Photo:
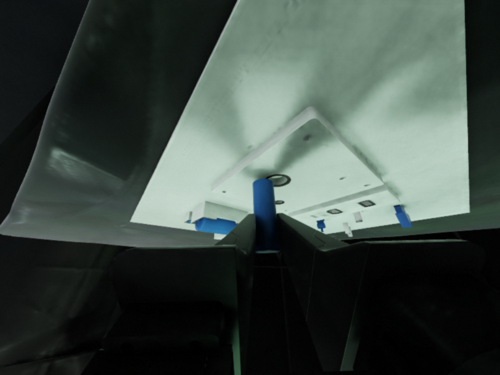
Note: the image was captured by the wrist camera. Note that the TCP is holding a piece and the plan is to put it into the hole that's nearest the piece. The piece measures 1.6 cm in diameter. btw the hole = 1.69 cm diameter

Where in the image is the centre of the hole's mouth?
[277, 181]

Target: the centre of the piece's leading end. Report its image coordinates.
[262, 183]

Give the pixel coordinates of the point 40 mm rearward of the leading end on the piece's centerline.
[266, 236]

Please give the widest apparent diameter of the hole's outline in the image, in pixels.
21 px

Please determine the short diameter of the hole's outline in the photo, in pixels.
10 px

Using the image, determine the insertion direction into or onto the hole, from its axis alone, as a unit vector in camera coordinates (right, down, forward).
[0.00, -0.89, 0.45]

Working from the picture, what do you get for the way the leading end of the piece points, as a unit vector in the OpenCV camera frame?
[-0.02, -0.89, 0.45]

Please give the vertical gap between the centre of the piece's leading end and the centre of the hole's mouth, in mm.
6.1 mm

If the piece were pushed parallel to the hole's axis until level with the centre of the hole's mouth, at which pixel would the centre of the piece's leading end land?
[262, 176]

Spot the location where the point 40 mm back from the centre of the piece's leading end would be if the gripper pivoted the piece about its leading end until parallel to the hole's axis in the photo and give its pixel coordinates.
[264, 236]

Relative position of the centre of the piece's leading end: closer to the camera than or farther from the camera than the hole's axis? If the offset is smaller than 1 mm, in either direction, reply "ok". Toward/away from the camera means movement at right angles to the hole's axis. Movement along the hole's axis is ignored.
Closer

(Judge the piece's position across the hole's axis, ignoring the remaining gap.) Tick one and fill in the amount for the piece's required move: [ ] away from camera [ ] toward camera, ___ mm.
Away from camera, 9.3 mm

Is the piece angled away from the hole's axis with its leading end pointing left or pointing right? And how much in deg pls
Left, 1.5°

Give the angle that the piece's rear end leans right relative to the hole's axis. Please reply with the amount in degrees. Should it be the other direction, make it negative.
1.5

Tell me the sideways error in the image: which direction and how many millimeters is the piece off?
Left, 11.3 mm
